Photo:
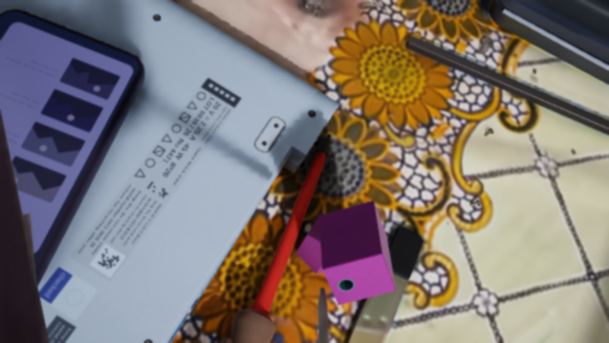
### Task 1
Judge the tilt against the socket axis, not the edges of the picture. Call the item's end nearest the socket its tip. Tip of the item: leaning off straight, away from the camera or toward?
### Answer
Away
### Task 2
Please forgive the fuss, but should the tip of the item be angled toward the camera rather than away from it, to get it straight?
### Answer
Yes
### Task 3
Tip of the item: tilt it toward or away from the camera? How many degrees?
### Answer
Toward, 10°
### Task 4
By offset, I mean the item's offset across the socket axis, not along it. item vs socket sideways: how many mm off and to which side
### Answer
10 mm, left
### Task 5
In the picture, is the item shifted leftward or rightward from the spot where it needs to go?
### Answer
It's shifted leftward.
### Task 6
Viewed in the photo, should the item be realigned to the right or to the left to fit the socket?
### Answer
Right
